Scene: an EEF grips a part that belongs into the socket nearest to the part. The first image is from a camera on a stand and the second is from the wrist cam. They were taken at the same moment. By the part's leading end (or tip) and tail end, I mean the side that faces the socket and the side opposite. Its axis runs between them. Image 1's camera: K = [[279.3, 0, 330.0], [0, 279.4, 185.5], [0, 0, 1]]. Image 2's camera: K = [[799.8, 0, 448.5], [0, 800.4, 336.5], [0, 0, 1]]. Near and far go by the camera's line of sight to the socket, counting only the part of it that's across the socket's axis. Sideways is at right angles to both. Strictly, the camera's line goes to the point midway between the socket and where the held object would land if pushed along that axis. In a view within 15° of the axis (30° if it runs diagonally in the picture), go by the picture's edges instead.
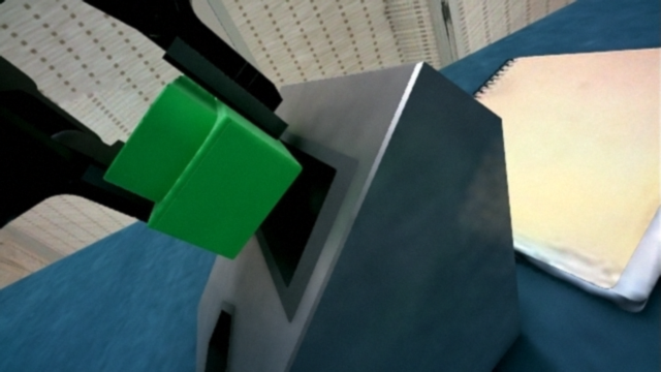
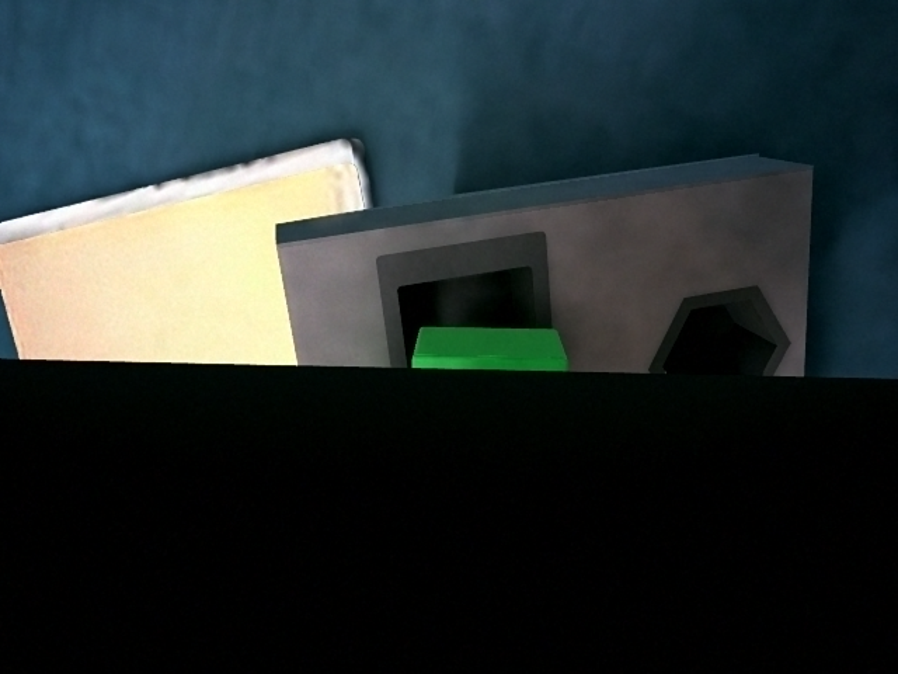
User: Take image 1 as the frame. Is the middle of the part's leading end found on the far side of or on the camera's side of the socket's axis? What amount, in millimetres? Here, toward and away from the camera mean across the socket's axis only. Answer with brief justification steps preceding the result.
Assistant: Image 1: leading end at [251, 173], socket at [280, 192]
Image 2: leading end at [485, 454], socket at [478, 400]
Let g be the gap along the axis, d the offset away from image 1's camera, and s the offset downward in image 1
s ≈ -3.4 mm
In image 1 it looks 11.8 mm out along the axis: 0.95 g + 0.32 d + 0.01 s = 11.8
In image 2 it looks 11.8 mm out along the axis: 0.45 g + 0.87 d + 0.2 s = 11.8
Solving: g = 9.2 mm, d = 9.6 mm
Final answer: Far side, 9.6 mm
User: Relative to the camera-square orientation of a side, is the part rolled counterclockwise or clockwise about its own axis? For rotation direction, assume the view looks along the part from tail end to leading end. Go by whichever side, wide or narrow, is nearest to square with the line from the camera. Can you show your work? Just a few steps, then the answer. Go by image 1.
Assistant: Across its leading end, its midline runs from [226, 207] to [278, 138]
Square to the camera, that would run from [227, 211] to [275, 136]
So it's rolled about 14° clockwise
Final answer: Clockwise
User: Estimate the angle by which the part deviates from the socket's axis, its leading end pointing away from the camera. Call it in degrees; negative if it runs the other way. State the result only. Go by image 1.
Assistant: 6
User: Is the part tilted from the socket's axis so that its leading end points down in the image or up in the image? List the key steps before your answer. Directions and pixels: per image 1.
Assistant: Leading end at [251, 173]
30 mm back along its center line: [168, 124]
If it were straight, that would be at [159, 143]
The difference has a component of 21.3 px up in the image
At about 3.23 px/mm, that's 21.3 / 3.23 = 6.6 mm
Its tail end leans asin(6.6 / 30) = 13° that way, so its leading end points down in the image
Final answer: Down
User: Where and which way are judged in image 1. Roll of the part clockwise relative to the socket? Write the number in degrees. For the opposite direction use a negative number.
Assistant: 7
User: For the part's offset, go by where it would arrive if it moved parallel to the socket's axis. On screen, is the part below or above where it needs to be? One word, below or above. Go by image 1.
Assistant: above
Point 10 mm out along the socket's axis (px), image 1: [252, 184]
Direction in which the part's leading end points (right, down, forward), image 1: [0.70, 0.48, 0.53]
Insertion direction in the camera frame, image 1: [0.83, 0.29, 0.47]
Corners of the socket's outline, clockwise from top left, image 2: [396, 286], [531, 265], [549, 500], [428, 526]
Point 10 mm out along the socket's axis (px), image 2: [488, 416]
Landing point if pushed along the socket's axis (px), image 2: [476, 438]
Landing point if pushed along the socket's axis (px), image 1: [275, 181]
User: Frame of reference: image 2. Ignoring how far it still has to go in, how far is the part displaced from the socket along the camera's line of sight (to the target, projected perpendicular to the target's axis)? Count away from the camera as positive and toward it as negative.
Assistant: +8.8 mm
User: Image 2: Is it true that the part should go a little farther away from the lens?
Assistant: No
